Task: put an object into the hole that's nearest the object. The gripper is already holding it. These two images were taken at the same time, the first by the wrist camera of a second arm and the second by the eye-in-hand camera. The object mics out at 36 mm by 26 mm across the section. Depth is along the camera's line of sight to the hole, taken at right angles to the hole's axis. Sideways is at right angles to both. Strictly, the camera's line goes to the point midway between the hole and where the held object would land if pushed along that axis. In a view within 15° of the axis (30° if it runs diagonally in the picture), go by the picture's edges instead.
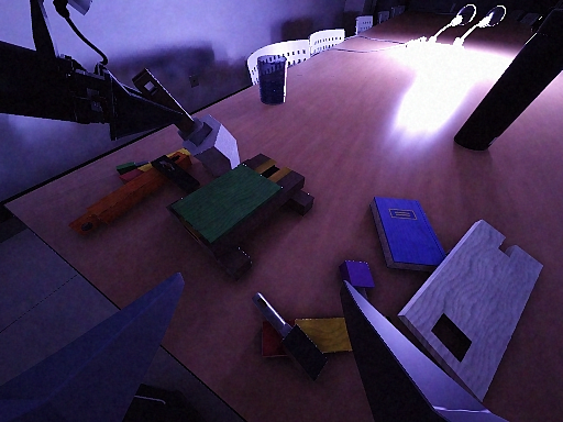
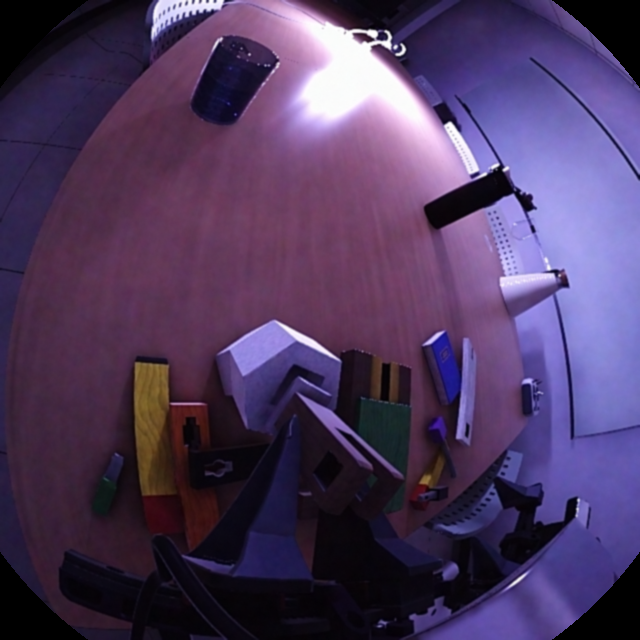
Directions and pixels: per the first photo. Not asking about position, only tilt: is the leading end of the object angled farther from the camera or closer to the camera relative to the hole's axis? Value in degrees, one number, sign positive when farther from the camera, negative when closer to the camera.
-11.2

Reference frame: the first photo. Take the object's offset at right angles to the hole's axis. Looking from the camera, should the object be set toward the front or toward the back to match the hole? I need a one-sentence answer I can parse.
It should be set toward the front.

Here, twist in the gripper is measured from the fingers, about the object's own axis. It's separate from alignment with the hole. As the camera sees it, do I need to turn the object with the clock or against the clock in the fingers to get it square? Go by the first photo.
against

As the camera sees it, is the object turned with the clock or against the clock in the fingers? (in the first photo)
with

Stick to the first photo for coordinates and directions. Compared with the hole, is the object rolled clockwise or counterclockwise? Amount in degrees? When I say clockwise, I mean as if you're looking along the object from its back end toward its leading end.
Clockwise, 5.9°

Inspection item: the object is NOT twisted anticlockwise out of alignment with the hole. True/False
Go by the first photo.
True
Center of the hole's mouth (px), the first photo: [200, 134]
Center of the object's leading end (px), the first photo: [192, 130]
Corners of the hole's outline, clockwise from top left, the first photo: [203, 121], [213, 129], [197, 147], [188, 139]
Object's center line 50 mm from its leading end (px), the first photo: [162, 99]
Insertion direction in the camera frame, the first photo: [0.31, 0.24, 0.92]
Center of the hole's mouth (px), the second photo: [295, 395]
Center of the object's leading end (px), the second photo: [297, 410]
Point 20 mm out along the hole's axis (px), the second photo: [309, 413]
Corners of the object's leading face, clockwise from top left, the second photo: [296, 374], [330, 394], [298, 442], [263, 425]
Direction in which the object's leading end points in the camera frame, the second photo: [-0.37, -0.10, 0.92]
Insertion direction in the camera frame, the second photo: [-0.47, -0.28, 0.84]
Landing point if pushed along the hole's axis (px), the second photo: [289, 399]
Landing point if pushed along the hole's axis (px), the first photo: [198, 135]
